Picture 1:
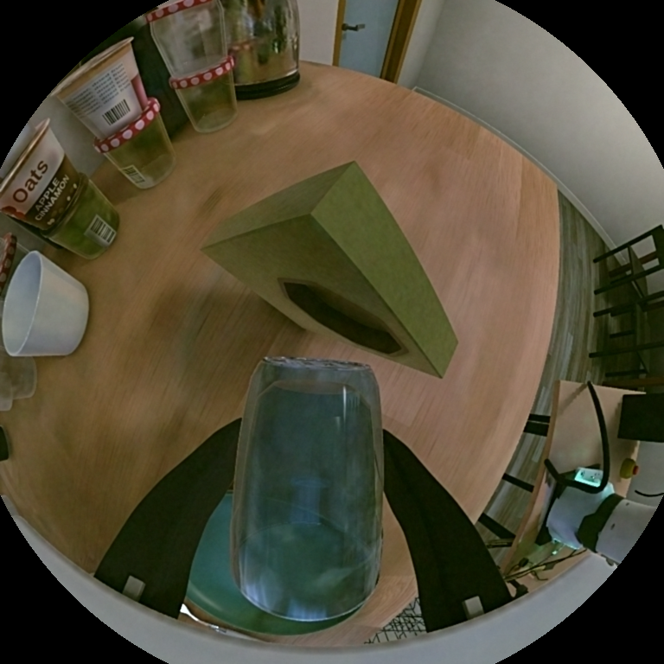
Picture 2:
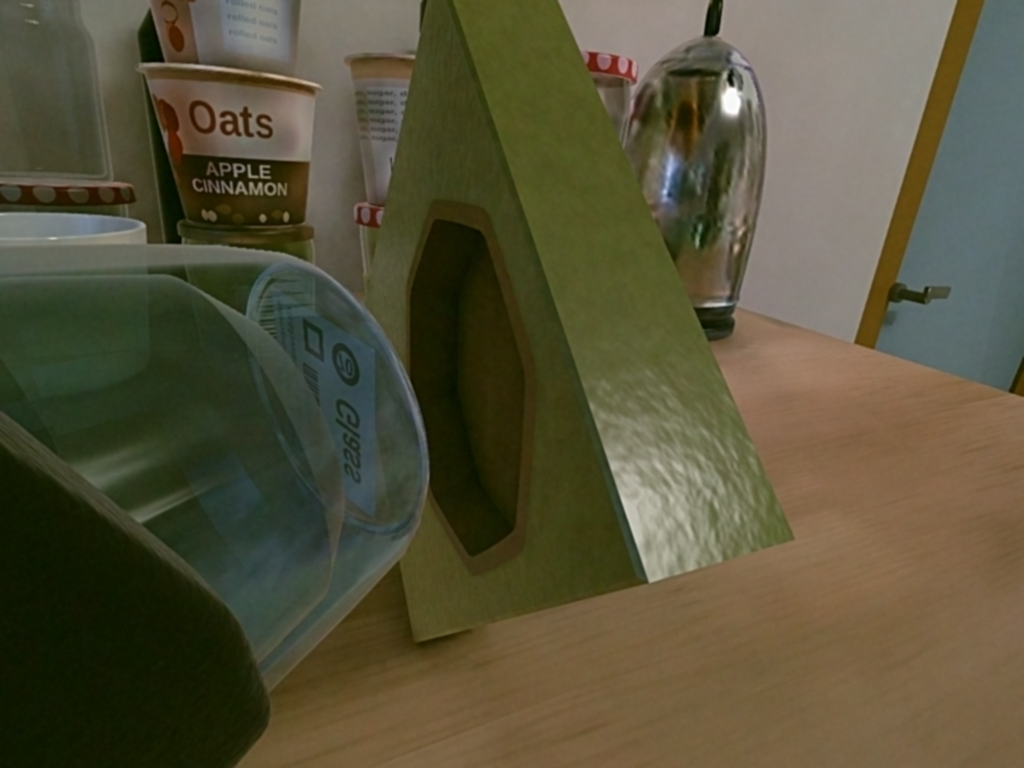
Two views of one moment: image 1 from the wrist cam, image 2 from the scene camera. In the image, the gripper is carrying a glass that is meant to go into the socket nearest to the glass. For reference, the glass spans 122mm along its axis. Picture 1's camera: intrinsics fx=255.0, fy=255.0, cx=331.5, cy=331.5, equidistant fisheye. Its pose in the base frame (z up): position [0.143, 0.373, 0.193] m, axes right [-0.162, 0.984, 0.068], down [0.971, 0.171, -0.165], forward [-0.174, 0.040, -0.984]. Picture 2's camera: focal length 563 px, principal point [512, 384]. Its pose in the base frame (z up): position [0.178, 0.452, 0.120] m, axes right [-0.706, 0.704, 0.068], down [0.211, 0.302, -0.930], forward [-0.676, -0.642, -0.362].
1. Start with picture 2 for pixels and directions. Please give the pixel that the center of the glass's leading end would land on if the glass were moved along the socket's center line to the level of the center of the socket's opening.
[451, 389]
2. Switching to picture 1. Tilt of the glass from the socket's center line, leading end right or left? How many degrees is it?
26° left
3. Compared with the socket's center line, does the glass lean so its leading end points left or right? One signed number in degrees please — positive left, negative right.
26
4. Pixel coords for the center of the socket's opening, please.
[340, 321]
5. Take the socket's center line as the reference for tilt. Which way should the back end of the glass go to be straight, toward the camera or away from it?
Toward the camera, by 7°.
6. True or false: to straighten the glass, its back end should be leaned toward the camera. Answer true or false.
true
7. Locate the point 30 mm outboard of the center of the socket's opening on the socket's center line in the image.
[306, 380]
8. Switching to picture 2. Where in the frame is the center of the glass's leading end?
[331, 402]
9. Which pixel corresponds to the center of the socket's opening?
[452, 387]
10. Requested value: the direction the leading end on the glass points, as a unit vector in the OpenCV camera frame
[0.63, -0.35, 0.69]
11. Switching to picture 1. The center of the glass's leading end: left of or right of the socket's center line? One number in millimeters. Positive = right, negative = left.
-0.4
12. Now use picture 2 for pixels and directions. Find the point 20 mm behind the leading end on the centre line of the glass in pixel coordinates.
[208, 456]
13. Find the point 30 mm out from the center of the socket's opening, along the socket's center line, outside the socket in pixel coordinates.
[268, 406]
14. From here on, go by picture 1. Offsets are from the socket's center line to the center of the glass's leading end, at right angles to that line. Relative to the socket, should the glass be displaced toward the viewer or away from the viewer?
Toward the viewer
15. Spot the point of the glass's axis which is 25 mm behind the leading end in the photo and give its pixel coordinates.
[312, 416]
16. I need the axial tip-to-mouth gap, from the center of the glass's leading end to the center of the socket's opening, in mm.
20.6
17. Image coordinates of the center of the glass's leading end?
[316, 361]
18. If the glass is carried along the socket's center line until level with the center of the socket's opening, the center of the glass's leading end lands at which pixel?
[339, 320]
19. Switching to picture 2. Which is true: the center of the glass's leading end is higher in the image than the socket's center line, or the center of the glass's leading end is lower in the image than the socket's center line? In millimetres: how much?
0.4 mm lower
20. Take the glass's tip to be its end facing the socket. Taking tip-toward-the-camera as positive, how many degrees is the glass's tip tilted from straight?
-22 degrees
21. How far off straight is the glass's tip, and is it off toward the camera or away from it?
22°, away from the camera
